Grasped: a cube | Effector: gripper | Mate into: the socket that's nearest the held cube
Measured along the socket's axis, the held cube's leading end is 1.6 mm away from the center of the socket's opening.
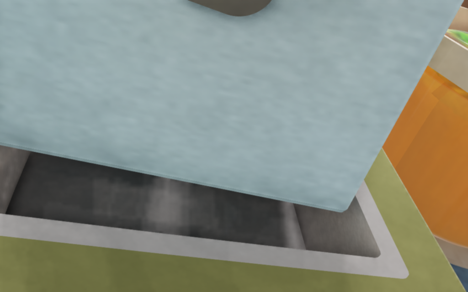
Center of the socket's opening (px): (189, 117)
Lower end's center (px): (183, 88)
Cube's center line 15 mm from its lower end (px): (195, 32)
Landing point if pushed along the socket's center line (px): (181, 93)
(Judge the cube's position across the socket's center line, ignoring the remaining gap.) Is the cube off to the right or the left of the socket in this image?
The left
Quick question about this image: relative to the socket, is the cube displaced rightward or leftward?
It's displaced leftward.
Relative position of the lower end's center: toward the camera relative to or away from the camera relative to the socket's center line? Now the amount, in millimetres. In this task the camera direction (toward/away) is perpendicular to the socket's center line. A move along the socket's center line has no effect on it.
10 mm away
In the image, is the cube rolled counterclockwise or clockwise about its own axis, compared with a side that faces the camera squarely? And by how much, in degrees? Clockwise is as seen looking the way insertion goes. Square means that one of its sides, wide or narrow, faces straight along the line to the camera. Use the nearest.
1° counterclockwise
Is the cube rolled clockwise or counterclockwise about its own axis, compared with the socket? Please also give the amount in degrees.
5° clockwise
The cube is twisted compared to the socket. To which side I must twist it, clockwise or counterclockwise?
Counterclockwise
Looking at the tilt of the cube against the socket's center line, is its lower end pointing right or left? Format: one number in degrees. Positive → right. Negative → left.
1
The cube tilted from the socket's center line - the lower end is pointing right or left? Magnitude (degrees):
1° right
